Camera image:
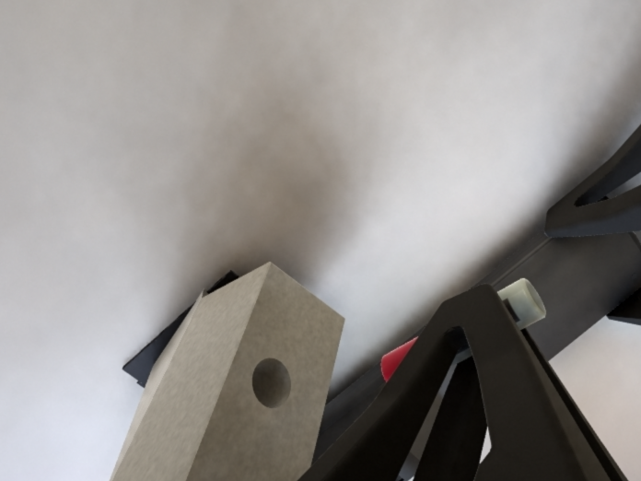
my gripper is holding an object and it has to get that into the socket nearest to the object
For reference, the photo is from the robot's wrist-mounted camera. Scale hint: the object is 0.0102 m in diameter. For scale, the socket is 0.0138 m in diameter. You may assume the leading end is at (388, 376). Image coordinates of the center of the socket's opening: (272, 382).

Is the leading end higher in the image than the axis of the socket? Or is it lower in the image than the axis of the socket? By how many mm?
Lower, 8 mm
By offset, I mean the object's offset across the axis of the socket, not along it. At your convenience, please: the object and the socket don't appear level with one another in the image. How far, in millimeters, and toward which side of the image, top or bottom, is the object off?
Toward the bottom, 8 mm
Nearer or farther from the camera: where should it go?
nearer
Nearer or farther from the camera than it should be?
farther
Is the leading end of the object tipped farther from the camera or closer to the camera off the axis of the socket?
Closer
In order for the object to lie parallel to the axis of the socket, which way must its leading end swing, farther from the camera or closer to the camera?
Farther
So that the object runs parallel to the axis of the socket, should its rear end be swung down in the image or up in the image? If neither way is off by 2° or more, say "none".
Down
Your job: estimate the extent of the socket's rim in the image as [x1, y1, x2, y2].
[252, 358, 290, 408]
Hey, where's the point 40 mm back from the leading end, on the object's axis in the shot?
(520, 304)
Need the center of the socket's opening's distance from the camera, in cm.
16.7 cm
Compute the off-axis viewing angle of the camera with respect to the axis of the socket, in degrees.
41°
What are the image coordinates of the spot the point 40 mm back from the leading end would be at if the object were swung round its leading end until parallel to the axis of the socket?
(522, 332)
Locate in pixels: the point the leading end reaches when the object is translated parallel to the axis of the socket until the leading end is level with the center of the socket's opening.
(298, 405)
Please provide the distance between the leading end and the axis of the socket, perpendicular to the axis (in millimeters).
11 mm
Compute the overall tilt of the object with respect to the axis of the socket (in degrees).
13°
